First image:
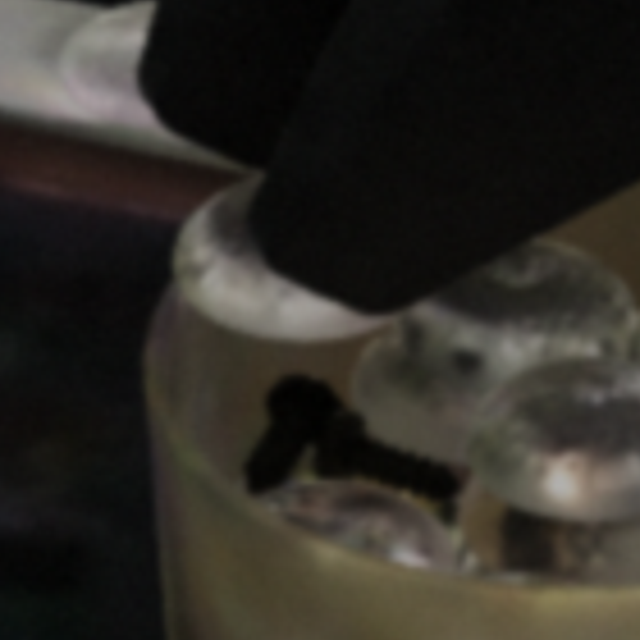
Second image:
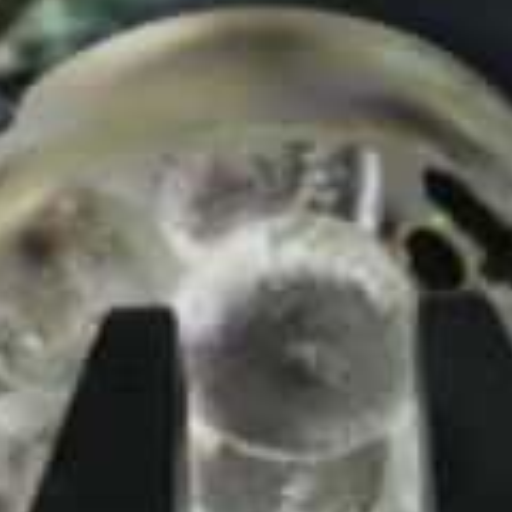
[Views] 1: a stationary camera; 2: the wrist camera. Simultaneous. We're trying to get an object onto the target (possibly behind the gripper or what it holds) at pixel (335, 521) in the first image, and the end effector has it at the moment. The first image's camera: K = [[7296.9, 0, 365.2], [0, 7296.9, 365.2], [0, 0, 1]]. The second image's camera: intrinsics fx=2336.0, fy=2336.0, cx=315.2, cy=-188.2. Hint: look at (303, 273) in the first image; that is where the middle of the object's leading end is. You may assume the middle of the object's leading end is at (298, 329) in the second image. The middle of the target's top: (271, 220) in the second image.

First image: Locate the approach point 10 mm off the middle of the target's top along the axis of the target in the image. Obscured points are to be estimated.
(337, 385)

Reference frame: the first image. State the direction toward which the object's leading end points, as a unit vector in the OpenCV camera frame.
[0.00, 0.84, 0.54]

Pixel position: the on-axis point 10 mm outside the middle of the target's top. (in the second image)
(277, 294)

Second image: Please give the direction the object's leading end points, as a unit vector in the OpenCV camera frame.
[-0.04, -0.28, 0.96]

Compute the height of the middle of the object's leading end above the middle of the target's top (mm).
18 mm

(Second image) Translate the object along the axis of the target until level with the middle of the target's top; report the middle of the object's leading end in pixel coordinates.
(285, 194)

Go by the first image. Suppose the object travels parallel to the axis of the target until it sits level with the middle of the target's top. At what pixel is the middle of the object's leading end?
(301, 519)

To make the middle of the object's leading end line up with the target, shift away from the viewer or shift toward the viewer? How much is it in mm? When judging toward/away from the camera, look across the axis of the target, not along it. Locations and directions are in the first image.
0 mm

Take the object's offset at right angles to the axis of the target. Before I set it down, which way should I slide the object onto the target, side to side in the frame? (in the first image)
Right

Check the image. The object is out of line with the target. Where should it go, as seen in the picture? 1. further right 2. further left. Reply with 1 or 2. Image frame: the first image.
1

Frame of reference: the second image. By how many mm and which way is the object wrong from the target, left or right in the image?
1 mm right

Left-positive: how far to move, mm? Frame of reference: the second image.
1 mm
